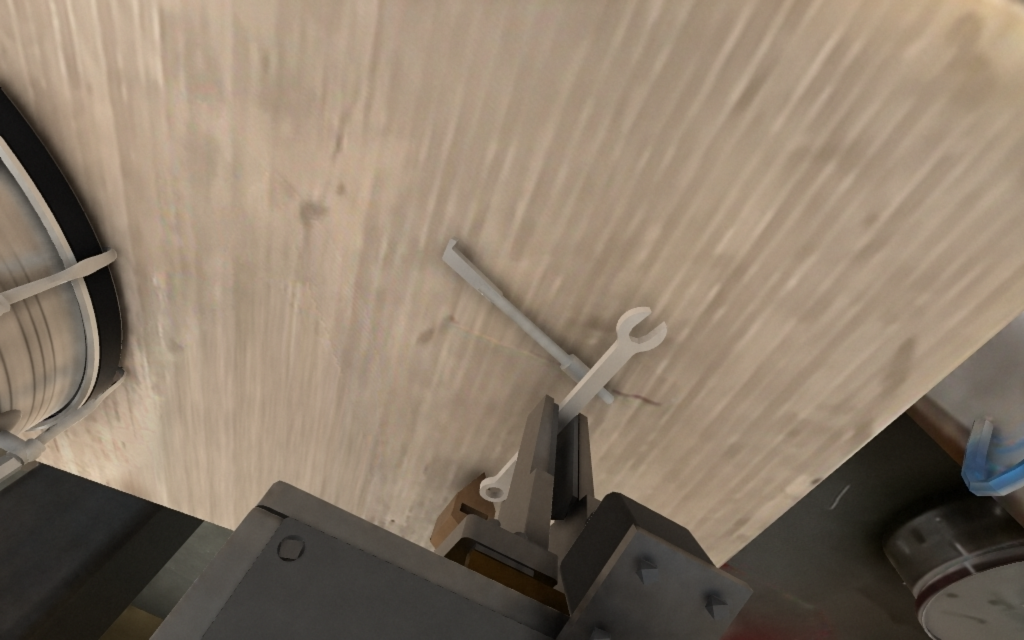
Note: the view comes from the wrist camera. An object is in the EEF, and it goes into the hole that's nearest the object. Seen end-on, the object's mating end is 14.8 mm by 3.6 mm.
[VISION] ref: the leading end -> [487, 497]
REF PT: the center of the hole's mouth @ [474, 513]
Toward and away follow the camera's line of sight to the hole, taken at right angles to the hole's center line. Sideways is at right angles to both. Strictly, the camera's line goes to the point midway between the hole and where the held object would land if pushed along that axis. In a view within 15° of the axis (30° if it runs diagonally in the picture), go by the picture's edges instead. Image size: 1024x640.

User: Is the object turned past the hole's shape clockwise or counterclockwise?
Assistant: counterclockwise

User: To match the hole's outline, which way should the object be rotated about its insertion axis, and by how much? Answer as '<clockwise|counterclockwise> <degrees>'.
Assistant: clockwise 6.1

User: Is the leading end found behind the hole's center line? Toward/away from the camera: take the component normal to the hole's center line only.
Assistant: No

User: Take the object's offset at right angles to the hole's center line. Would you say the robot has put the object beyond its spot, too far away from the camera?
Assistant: No

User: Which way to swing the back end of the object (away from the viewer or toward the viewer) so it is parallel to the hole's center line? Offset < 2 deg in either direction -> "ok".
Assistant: ok

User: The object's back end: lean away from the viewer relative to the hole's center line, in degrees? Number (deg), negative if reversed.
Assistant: -0.2

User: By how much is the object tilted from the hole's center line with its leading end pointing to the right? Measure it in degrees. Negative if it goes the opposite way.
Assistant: -0.6

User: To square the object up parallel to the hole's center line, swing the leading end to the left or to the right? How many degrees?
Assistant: Right, 0.6 deg

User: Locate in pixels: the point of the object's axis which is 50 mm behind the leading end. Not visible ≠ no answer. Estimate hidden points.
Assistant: [539, 440]

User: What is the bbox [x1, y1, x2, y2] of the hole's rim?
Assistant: [459, 502, 488, 523]

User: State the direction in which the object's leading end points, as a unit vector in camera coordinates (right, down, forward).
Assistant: [-0.49, 0.72, 0.49]

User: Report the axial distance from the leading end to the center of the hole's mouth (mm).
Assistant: 19.6 mm

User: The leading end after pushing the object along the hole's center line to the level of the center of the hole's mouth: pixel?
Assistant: [471, 516]

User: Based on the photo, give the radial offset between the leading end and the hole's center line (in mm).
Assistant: 2.9 mm
